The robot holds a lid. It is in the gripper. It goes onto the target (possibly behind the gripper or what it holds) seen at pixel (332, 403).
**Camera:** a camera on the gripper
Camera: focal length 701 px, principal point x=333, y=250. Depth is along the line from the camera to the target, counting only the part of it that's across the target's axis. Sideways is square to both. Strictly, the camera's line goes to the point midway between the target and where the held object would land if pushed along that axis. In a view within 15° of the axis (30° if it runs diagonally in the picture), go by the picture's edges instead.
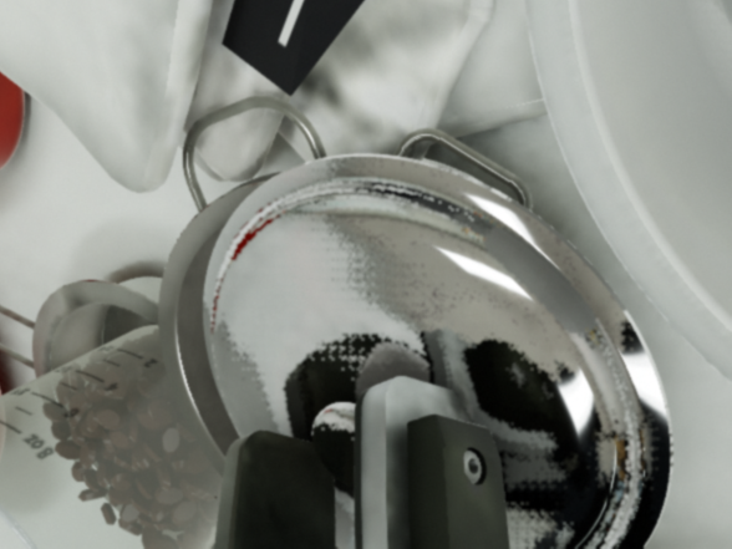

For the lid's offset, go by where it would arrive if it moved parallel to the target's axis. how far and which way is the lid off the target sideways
9 mm right
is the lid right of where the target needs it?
yes
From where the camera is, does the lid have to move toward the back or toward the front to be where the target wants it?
back
